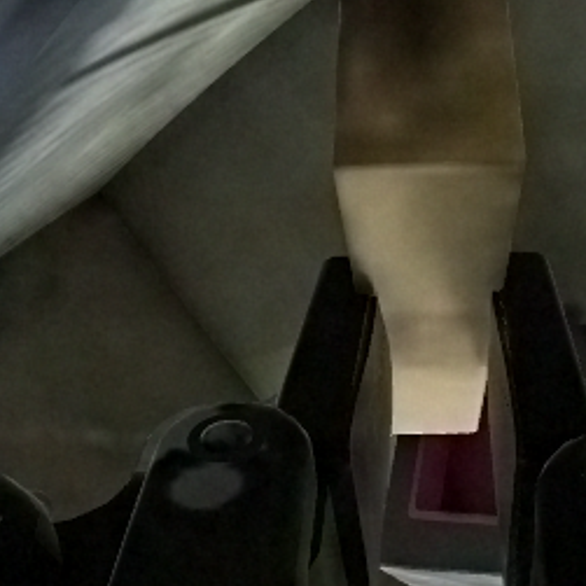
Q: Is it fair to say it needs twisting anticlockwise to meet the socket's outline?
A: No
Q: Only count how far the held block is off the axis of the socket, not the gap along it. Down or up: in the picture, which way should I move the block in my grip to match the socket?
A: down
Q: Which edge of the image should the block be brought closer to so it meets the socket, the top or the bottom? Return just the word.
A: bottom
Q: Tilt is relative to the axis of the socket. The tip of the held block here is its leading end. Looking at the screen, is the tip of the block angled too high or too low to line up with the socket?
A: Too high
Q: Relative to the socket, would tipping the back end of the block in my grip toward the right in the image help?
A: No
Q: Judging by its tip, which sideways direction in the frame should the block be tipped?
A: Right
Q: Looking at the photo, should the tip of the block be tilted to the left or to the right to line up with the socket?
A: To the right.
